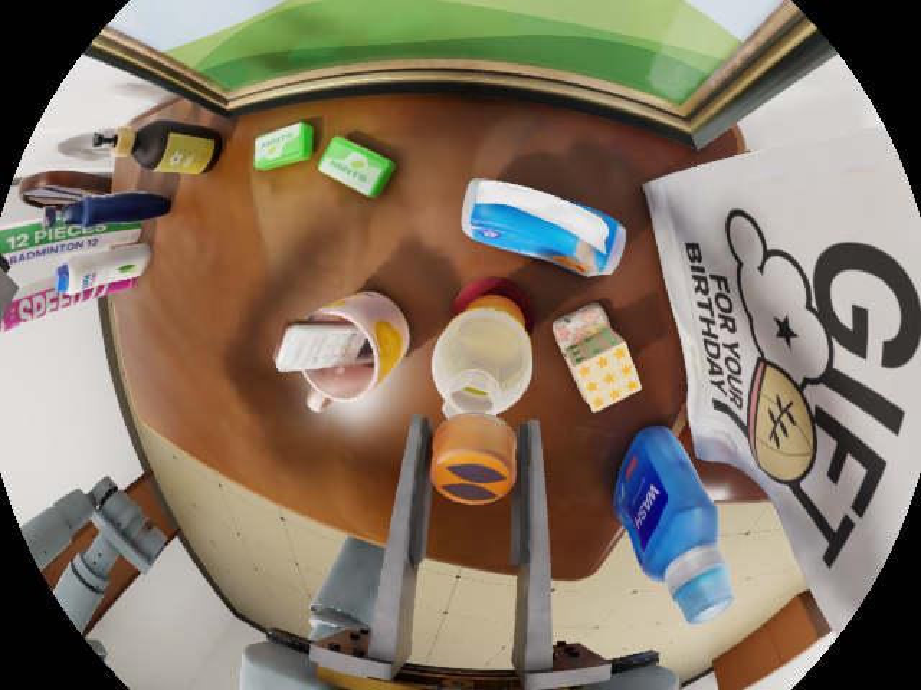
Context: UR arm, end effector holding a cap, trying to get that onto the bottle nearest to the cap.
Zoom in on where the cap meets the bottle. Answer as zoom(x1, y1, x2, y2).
zoom(410, 350, 560, 500)
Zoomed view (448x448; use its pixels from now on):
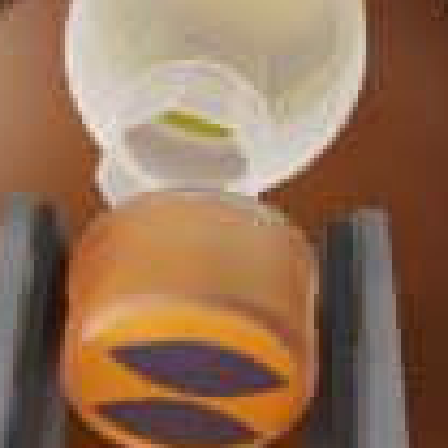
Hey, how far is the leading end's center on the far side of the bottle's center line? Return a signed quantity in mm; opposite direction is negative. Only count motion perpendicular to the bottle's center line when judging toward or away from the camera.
-2.7
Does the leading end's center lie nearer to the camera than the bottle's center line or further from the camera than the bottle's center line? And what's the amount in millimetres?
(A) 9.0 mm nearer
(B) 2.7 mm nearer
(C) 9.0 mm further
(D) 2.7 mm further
B
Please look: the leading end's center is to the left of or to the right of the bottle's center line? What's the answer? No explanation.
Right
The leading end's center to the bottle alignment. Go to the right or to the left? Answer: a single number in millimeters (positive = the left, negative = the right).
5.7
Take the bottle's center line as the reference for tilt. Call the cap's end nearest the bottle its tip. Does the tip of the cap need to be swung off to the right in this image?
Yes.
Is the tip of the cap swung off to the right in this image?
No.
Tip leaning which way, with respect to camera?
Toward the camera.
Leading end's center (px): (193, 281)
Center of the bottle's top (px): (179, 178)
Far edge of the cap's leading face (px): (171, 363)
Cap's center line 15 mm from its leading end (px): (189, 359)
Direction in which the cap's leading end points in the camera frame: [0.07, -0.41, 0.91]
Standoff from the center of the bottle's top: 31.5 mm
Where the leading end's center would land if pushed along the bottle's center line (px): (216, 172)
